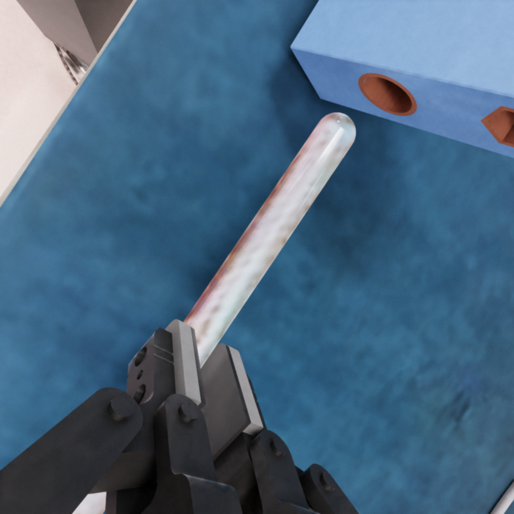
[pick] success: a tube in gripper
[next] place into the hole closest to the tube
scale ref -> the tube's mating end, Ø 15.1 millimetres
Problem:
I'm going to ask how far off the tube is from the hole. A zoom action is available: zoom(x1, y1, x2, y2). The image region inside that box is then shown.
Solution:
zoom(220, 0, 500, 280)
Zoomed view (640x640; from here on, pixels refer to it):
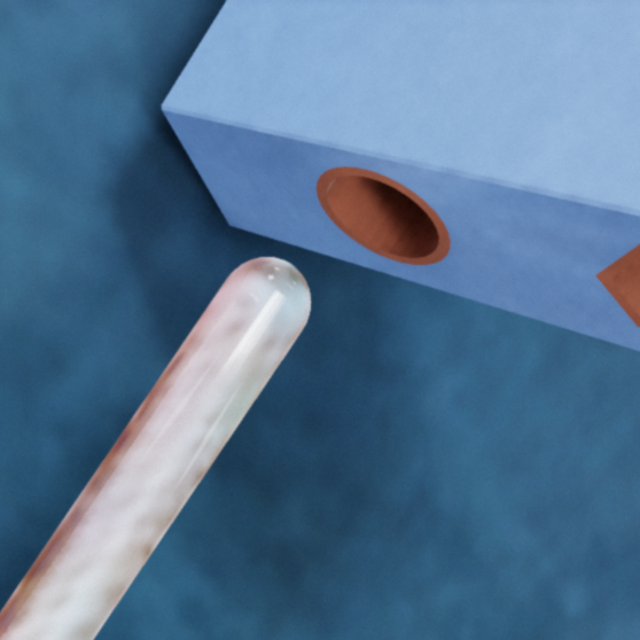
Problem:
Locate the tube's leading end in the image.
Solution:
(289, 268)
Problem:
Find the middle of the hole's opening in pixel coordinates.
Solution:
(381, 218)
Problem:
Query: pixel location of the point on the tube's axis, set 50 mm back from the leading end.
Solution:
(120, 516)
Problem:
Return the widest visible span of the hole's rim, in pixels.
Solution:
125 px
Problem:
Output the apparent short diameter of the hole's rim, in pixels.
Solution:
61 px
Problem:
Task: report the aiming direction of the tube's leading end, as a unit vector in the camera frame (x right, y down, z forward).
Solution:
[0.56, -0.83, 0.02]
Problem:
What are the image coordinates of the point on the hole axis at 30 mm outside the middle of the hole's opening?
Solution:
(282, 372)
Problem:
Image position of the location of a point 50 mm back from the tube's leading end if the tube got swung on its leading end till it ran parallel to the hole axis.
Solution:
(126, 522)
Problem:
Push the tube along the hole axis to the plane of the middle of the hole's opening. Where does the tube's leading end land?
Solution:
(340, 188)
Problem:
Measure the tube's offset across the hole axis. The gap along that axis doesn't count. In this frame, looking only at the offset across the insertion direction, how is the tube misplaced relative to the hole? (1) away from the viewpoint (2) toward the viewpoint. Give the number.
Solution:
2
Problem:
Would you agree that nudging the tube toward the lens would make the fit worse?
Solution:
Yes
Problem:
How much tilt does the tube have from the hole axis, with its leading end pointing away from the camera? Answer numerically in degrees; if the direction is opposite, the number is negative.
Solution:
5
